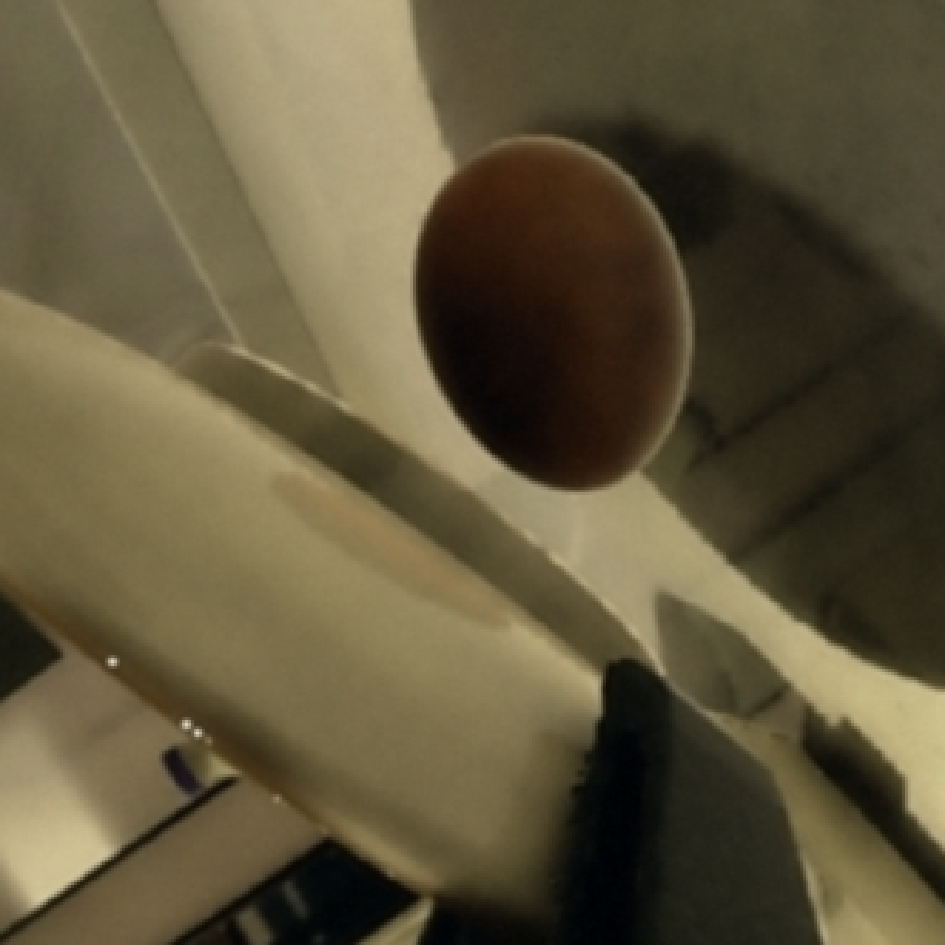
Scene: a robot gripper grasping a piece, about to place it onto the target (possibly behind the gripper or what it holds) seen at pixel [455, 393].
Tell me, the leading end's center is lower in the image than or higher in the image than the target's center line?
Lower

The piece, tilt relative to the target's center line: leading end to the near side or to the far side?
Far side
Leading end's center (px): [430, 526]
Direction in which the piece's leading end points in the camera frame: [0.58, -0.81, 0.12]
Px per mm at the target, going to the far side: 1.5
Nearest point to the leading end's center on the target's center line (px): [375, 445]
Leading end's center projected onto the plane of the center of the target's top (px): [510, 473]
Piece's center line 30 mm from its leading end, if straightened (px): [263, 638]
